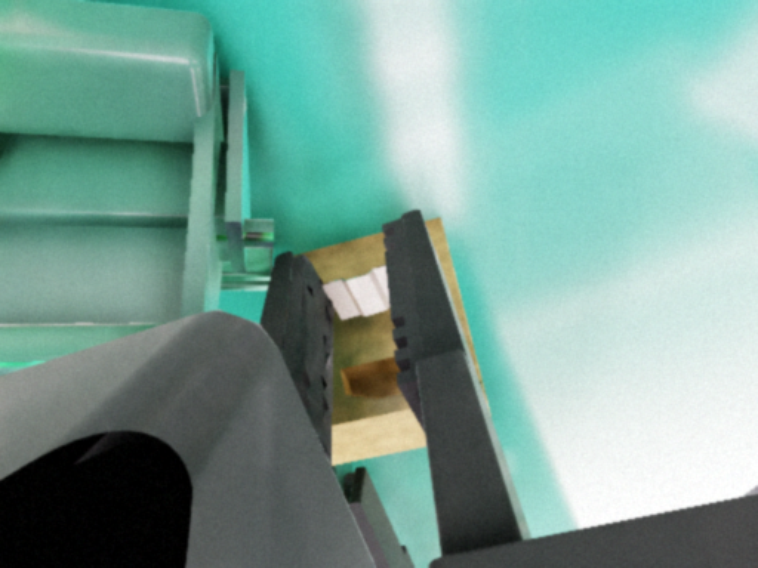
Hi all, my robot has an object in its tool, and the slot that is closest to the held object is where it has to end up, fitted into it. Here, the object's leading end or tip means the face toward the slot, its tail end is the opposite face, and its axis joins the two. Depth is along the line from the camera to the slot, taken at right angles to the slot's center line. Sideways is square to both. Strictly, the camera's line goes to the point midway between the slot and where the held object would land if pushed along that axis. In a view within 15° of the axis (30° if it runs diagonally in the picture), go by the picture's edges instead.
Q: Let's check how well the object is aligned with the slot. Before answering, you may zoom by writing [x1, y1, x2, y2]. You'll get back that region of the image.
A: [320, 230, 550, 460]
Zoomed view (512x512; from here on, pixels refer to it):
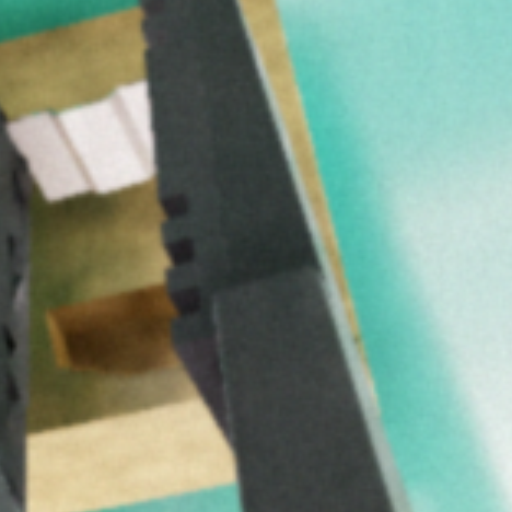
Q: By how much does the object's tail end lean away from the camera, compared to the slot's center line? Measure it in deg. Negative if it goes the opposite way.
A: 14
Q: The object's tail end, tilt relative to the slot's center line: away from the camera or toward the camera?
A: Away
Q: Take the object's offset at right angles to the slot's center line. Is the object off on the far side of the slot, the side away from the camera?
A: Yes
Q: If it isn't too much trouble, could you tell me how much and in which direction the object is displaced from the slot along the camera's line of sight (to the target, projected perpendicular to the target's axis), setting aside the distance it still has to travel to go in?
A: 8.6 mm away from the camera
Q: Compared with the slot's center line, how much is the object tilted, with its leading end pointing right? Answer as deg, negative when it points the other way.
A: 1
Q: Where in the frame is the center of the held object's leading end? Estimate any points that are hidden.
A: (131, 172)
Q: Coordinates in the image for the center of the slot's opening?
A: (163, 325)
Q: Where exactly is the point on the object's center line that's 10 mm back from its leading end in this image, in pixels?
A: (91, 94)
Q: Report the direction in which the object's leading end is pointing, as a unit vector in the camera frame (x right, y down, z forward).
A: [0.34, 0.70, 0.63]
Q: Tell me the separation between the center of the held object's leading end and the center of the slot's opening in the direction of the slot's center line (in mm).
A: 12.5 mm
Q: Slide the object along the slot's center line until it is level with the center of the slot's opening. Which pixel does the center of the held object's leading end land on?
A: (162, 238)
